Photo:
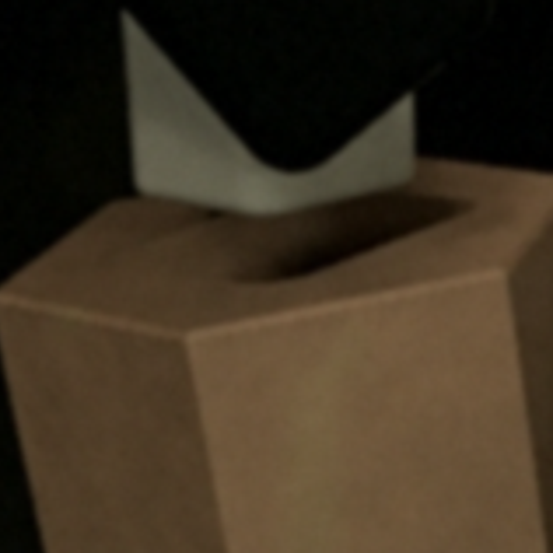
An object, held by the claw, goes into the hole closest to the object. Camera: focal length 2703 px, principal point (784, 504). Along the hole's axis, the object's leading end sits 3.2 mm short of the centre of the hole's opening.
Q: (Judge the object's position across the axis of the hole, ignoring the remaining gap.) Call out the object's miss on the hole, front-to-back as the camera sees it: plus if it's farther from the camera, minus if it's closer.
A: +1.9 mm
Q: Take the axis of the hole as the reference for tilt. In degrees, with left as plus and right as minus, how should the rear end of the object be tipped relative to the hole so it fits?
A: +7°
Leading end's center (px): (277, 189)
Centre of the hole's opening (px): (292, 233)
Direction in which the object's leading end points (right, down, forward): [-0.01, 0.94, 0.35]
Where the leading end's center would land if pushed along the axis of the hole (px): (284, 227)
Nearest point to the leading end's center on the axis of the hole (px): (285, 194)
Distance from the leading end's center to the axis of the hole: 2.0 mm
